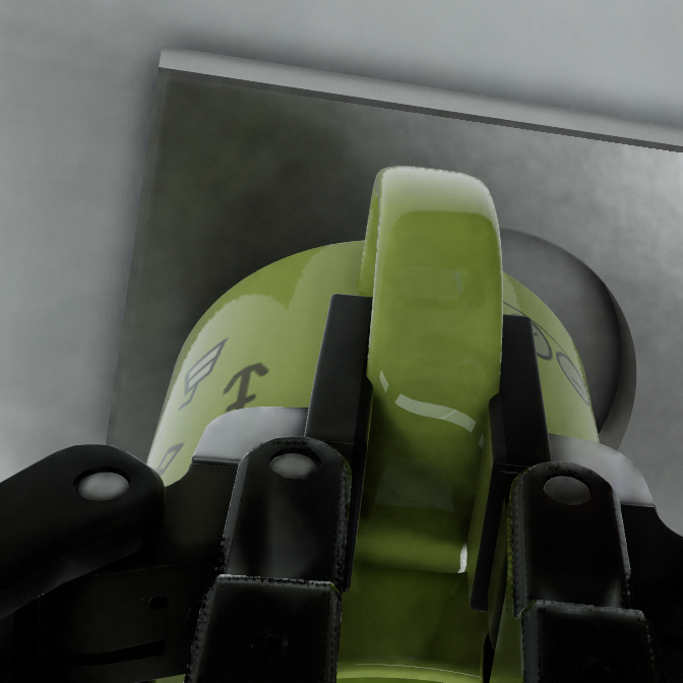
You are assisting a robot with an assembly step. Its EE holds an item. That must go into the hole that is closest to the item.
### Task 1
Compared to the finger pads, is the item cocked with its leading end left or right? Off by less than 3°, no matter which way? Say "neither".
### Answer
neither
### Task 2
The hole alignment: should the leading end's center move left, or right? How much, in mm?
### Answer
16.4 mm right
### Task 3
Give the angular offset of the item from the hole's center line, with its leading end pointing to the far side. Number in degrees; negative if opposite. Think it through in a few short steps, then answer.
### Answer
Leading end at (381, 414)
50 mm back along its center line: (372, 613)
If it were straight, that would be at (420, 569)
The difference has a component of 31.2 px to the far side
At about 4.98 px/mm, that's 31.2 / 4.98 = 6.3 mm
Its rear end leans asin(6.3 / 50) = 7° that way, so its leading end points to the near side
=> -7
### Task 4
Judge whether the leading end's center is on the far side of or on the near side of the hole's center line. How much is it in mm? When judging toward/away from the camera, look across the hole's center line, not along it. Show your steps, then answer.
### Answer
Leading end at (381, 414), hole at (457, 400)
Gap along the axis ≈ 28.4 mm
Pushed straight in, it lands at (365, 349)
Its miss has a component of 77.2 px to the near side
Scale that way ≈ 3.9 px/mm
Offset = 77.2 / 3.9 = 19.8 mm
=> 19.8 mm to the near side
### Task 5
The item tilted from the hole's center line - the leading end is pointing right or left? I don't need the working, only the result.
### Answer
right
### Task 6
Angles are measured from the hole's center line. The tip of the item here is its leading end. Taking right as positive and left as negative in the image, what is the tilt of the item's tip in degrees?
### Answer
11°
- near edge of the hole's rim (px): (408, 235)
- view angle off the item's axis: 40°
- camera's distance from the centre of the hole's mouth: 29.0 cm
